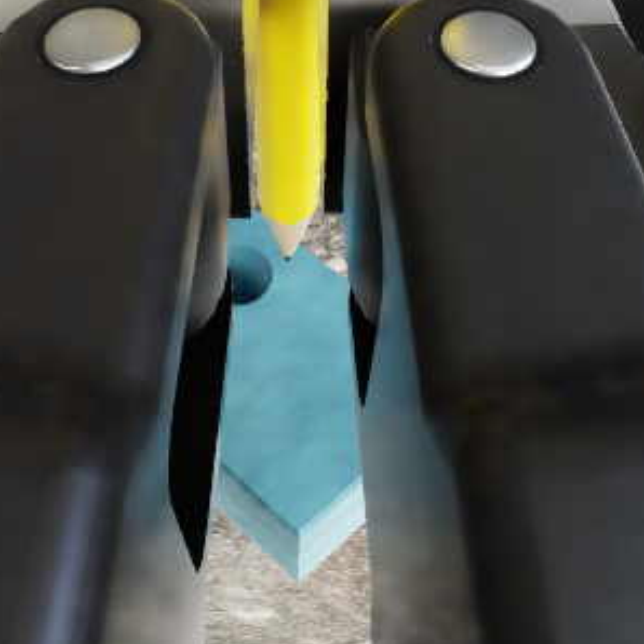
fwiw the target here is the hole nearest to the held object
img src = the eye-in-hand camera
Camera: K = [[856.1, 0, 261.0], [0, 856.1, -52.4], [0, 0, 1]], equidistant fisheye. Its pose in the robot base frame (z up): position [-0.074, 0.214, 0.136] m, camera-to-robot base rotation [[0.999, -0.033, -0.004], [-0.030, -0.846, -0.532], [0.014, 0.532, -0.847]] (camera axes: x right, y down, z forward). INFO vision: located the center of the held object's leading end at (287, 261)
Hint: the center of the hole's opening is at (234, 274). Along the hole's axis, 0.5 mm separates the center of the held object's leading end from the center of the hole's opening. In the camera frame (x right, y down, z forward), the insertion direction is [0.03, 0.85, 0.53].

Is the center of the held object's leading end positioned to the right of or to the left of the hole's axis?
Right

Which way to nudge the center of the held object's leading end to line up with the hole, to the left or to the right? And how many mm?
8 mm left

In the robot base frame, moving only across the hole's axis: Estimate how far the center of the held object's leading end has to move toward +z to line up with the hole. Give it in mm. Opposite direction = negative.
2

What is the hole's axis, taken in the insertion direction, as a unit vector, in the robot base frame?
[0.00, -1.00, 0.00]

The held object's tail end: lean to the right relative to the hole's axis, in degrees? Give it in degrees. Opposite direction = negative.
1

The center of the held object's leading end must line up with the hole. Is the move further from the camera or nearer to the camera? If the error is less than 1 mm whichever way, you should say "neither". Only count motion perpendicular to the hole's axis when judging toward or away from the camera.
Nearer

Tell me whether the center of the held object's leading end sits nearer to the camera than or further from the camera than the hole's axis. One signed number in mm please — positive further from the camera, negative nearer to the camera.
2

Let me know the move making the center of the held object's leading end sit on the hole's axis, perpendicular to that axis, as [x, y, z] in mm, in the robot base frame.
[-7.8, 0.0, 1.9]

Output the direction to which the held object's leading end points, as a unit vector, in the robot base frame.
[-0.01, -1.00, -0.02]

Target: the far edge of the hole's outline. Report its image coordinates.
(234, 245)

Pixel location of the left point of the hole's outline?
(196, 275)

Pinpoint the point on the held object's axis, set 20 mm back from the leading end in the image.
(288, 172)

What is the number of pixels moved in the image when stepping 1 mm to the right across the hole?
6.9

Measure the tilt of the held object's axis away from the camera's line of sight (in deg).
36

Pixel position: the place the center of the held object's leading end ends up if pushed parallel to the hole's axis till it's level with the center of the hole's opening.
(287, 263)
